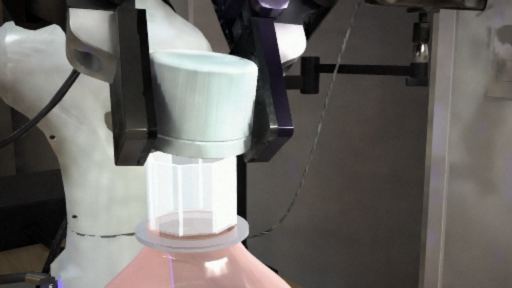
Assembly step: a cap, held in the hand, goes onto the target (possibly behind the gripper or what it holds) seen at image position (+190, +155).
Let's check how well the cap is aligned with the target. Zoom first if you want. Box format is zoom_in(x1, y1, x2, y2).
zoom_in(120, 0, 300, 180)
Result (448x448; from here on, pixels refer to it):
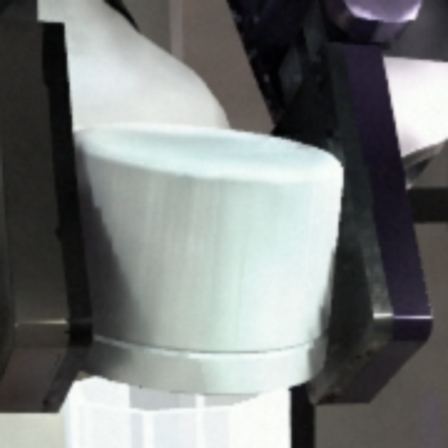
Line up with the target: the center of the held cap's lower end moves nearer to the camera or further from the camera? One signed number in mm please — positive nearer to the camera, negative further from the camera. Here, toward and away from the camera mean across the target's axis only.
-2.4
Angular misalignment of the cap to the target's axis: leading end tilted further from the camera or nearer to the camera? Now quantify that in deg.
Further, 8°
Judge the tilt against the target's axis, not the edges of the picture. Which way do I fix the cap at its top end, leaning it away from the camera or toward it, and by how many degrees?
Away from the camera, 8°
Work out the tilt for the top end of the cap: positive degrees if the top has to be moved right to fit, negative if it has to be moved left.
-6°
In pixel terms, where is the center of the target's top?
[174, 387]
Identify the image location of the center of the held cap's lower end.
[186, 349]
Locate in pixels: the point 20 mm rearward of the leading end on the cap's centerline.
[202, 174]
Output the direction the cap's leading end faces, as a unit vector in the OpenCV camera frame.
[-0.12, 0.95, 0.29]
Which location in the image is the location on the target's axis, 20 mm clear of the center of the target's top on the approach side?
[171, 213]
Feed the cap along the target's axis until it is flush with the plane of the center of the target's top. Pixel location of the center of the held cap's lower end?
[187, 390]
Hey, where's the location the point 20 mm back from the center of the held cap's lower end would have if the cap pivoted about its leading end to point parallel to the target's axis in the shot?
[183, 171]
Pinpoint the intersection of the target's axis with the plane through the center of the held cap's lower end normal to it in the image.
[173, 345]
